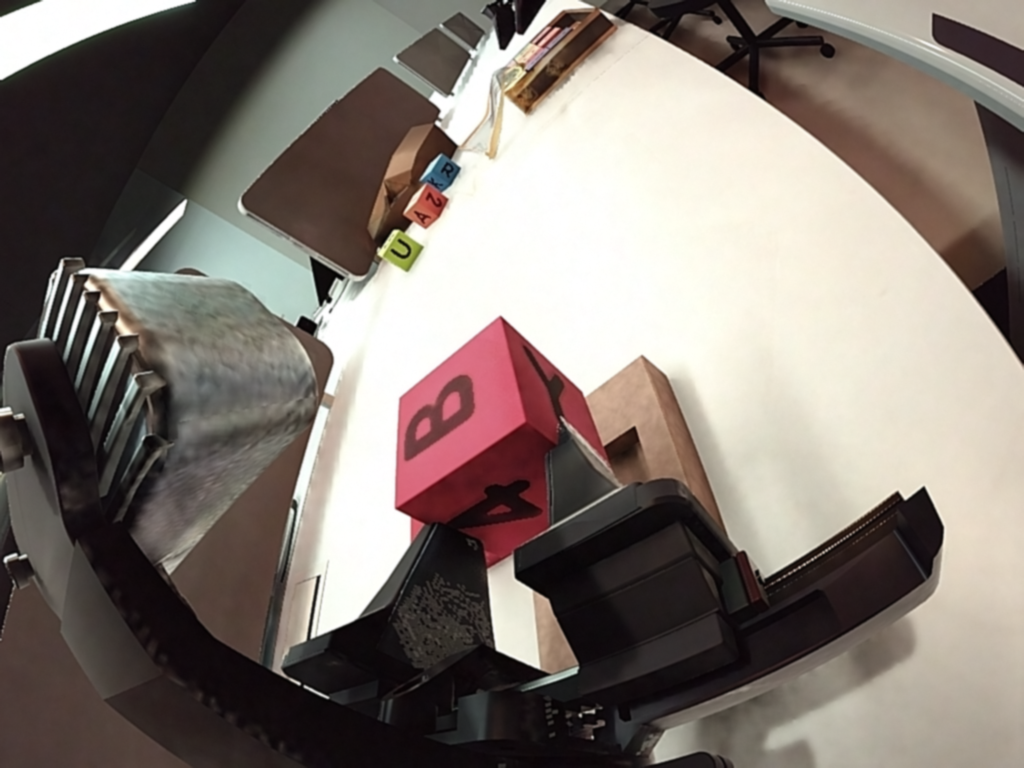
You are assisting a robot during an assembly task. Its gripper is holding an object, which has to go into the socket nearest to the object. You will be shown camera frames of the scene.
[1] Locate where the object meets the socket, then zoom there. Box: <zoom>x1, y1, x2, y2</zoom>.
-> <zoom>370, 310, 750, 690</zoom>
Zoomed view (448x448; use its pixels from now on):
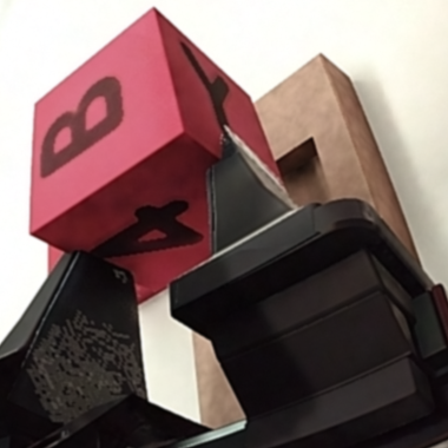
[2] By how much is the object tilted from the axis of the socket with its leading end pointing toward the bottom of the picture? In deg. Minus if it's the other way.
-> +6
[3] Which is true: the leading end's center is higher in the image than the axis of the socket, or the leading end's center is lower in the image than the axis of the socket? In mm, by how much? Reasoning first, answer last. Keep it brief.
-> Leading end at [205, 191], socket at [268, 234]
Gap along the axis ≈ 35.4 mm
Pushed straight in, it lands at [274, 223]
Its miss has a component of 12.7 px toward the top of the picture
Scale that way ≈ 2.79 px/mm
Offset = 12.7 / 2.79 = 4.6 mm
Answer: higher, 4.6 mm
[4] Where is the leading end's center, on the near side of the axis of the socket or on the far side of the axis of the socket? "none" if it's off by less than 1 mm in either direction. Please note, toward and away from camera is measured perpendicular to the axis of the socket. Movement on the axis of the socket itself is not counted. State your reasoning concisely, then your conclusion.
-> Leading end at [205, 191], socket at [268, 234]
Gap along the axis ≈ 35.4 mm
Pushed straight in, it lands at [274, 223]
Its miss has a component of 0.3 px to the near side
Scale that way ≈ 2.03 px/mm
Offset = 0.3 / 2.03 = 0.1 mm
Answer: none
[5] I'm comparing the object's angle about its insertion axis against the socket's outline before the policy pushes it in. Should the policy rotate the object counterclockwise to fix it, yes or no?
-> No.
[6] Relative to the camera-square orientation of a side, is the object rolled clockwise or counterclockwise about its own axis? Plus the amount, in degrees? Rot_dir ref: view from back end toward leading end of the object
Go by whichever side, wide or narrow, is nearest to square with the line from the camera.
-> clockwise, 33°
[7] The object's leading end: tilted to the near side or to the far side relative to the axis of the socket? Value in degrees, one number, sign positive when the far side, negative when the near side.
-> +5
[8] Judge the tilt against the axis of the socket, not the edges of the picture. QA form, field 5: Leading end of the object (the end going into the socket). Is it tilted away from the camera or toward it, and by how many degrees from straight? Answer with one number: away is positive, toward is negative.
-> 5°
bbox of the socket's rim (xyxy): [205, 135, 352, 332]
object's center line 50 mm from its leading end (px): [92, 114]
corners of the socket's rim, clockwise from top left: [205, 205], [312, 135], [352, 271], [221, 332]
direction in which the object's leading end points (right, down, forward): [0.64, 0.52, 0.57]
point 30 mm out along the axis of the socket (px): [211, 210]
